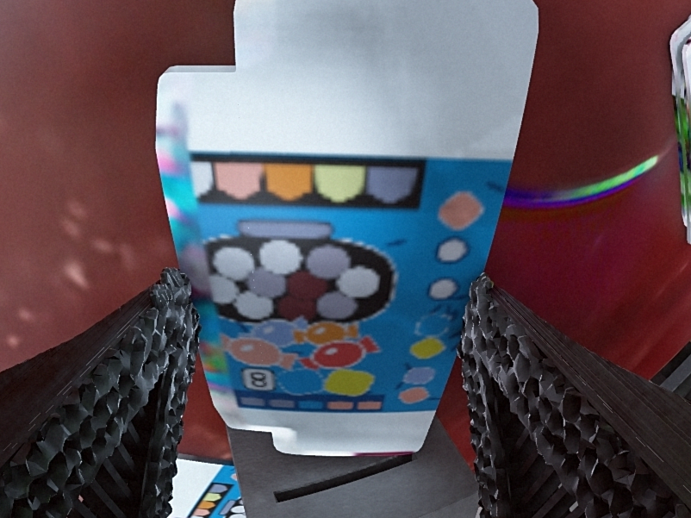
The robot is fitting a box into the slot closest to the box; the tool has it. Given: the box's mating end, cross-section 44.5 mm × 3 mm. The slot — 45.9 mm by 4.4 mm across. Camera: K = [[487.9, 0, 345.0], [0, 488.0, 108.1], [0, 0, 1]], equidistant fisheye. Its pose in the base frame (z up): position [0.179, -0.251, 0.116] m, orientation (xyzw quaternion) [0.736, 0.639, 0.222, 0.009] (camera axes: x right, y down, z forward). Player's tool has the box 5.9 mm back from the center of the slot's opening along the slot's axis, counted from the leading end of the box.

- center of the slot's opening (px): (346, 477)

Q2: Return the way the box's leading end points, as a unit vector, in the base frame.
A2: [0.99, -0.10, -0.11]
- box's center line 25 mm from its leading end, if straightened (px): (340, 409)
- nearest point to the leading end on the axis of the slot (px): (344, 469)
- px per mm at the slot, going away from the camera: 2.7
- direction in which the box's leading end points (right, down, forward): [-0.05, 0.91, 0.41]

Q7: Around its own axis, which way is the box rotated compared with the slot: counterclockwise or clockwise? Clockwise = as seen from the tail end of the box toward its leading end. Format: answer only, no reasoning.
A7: clockwise

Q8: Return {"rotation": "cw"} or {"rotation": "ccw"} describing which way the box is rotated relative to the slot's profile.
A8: {"rotation": "cw"}

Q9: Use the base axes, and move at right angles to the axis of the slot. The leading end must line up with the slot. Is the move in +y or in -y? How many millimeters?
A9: 3 mm -y

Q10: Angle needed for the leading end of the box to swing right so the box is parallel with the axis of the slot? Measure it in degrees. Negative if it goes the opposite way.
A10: 7

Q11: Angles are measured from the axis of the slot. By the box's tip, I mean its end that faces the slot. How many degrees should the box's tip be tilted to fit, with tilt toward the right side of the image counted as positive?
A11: 7°

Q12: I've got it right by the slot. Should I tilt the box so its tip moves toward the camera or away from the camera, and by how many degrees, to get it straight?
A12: Tip toward the camera, 6°

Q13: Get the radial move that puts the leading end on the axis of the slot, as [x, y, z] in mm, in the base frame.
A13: [0.0, -3.0, 5.9]
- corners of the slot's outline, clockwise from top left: (272, 491), (412, 448), (417, 458), (276, 503)
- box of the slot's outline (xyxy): [272, 448, 417, 503]
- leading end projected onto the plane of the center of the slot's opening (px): (349, 460)

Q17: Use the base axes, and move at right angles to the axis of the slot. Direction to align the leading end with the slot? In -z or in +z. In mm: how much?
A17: 6 mm +z
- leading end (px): (347, 451)

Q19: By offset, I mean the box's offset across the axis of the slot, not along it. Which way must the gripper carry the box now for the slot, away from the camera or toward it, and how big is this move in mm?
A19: Toward the camera, 6 mm.

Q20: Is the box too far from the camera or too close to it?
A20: Too far from the camera, by 6 mm.
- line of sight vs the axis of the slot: 27°
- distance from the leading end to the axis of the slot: 7 mm
